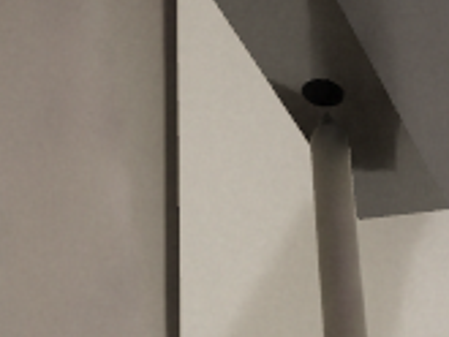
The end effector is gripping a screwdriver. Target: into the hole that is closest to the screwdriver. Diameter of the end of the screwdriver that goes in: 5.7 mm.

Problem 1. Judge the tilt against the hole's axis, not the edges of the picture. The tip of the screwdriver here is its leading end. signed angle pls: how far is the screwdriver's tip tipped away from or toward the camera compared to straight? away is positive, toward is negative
+18.5°
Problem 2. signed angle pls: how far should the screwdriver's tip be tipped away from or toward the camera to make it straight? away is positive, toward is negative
-18.5°
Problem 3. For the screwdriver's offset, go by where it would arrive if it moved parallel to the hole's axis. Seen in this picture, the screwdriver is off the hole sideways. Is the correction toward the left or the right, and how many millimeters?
Toward the left, 1 mm
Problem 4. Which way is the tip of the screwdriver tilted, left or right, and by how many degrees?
Left, 8.0 degrees
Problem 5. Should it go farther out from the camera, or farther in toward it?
Farther in toward the camera, 3 mm.
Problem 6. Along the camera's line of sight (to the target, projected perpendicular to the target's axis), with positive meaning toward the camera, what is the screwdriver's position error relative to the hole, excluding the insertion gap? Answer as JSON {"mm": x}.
{"mm": -3}
